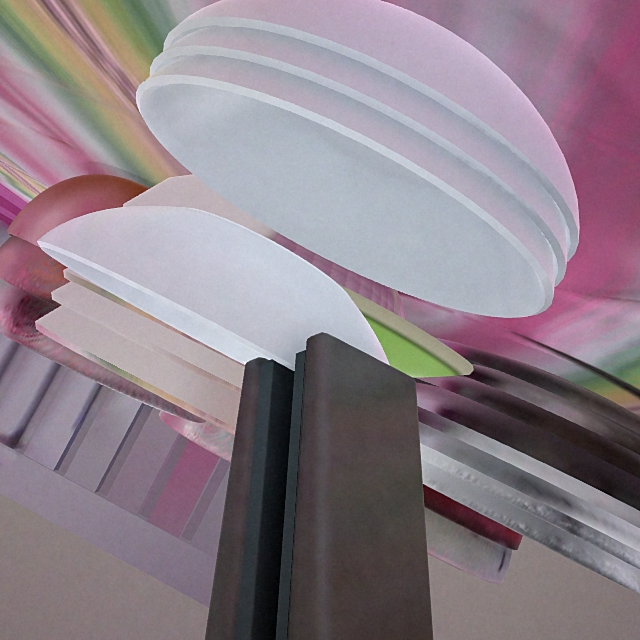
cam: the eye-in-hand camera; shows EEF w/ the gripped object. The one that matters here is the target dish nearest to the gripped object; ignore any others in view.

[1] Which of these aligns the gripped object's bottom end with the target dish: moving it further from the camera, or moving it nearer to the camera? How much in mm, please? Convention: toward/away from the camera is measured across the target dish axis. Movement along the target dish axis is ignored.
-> Nearer, 22 mm

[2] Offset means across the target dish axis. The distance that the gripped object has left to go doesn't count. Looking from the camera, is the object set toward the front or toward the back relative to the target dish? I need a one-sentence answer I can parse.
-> It is set toward the back.

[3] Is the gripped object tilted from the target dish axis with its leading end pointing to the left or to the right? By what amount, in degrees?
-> Right, 0.7°

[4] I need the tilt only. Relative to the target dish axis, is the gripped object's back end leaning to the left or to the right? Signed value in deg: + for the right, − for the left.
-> -0.7

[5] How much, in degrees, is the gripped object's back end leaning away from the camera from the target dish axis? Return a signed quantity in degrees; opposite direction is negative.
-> -1.1

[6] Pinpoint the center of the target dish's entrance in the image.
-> (338, 215)

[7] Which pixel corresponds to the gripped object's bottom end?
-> (265, 258)

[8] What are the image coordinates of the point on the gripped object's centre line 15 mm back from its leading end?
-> (230, 323)

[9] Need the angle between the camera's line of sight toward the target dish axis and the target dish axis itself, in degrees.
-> 75.5°

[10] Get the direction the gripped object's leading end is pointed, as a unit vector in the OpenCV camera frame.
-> [0.46, -0.88, 0.14]

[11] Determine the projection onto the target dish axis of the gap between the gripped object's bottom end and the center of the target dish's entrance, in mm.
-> 9 mm

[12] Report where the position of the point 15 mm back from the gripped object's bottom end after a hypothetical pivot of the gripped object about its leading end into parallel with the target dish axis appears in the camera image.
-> (231, 324)

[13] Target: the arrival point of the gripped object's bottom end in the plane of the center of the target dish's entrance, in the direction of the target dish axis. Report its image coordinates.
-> (286, 219)

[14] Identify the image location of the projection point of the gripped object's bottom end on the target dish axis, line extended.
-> (314, 261)
